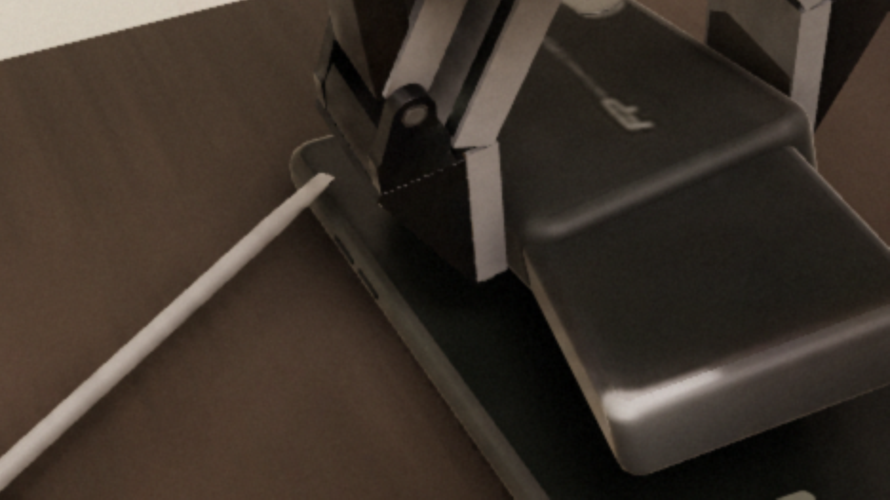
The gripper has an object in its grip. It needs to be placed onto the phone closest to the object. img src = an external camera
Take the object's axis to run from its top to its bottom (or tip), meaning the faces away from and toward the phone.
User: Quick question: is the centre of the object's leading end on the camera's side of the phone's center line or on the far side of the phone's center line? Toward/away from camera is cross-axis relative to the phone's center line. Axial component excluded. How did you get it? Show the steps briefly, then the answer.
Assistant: Bottom at (632, 213), phone at (582, 282)
Gap along the axis ≈ 19.1 mm
Pushed straight on, it lands at (630, 293)
Its miss has a component of 9.0 px towards the camera
Scale that way ≈ 3.18 px/mm
Offset = 9.0 / 3.18 = 2.8 mm
Final answer: camera's side
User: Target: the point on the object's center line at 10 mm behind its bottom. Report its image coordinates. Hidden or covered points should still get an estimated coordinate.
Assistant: (623, 169)
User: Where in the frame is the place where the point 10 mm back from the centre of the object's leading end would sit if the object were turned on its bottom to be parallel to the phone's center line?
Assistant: (632, 169)
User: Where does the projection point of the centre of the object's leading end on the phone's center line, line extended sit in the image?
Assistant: (582, 203)
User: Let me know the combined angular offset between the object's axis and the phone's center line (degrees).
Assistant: 10
